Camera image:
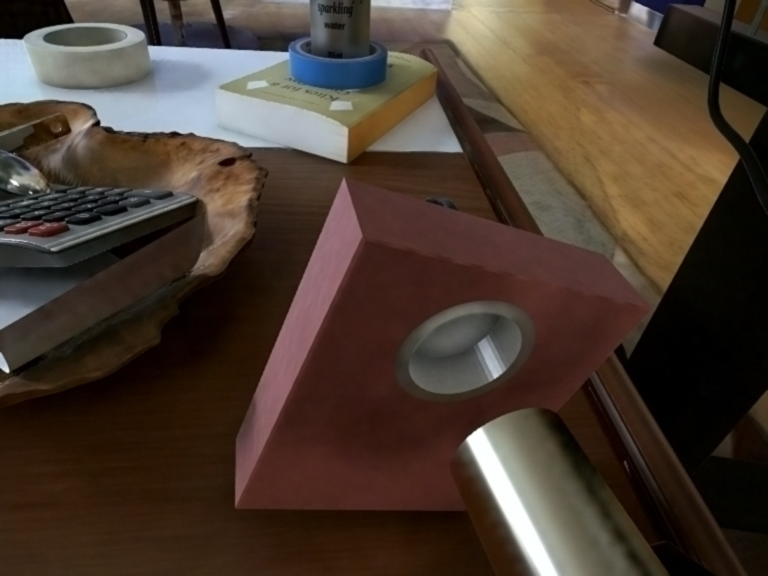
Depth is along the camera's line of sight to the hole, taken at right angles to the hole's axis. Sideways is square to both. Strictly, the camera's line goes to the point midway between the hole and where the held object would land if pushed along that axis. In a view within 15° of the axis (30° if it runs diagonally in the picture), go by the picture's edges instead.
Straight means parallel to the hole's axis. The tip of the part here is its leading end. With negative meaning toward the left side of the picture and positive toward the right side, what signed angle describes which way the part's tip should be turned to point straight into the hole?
+5°
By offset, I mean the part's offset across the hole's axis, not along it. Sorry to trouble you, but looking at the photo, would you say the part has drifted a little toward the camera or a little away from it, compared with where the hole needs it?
away
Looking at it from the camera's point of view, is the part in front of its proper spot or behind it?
behind
